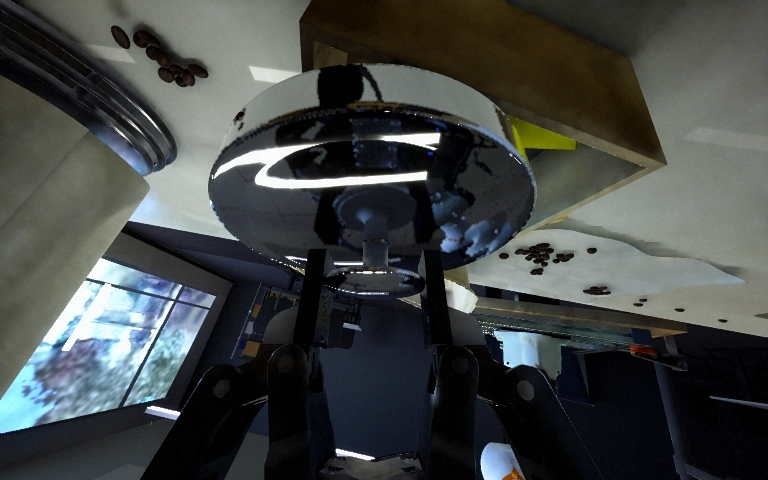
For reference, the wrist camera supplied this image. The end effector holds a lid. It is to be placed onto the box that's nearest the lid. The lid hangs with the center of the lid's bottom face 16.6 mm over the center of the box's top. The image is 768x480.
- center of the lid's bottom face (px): (375, 206)
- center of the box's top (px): (424, 202)
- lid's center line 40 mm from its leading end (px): (374, 289)
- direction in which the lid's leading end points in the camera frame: [0.00, -0.90, 0.44]
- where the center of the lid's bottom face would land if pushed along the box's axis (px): (382, 178)

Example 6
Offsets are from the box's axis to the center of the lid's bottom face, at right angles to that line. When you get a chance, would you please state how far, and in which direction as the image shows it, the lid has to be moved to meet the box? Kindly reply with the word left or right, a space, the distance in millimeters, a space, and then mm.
right 24 mm

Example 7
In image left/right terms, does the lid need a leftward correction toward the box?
No

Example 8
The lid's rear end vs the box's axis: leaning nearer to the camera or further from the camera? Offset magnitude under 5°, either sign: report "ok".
ok

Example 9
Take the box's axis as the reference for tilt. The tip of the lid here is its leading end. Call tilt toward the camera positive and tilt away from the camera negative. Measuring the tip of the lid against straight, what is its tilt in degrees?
-2.5°

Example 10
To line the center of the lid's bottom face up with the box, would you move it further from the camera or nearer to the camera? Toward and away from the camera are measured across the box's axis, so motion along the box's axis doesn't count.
further

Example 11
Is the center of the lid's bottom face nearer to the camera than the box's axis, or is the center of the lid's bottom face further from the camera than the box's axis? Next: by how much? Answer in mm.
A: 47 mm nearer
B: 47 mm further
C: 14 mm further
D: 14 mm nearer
D

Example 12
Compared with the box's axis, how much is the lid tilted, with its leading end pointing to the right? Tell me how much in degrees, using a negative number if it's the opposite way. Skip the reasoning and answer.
-10.7

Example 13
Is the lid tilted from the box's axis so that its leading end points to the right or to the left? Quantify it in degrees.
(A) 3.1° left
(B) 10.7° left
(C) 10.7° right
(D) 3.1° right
B
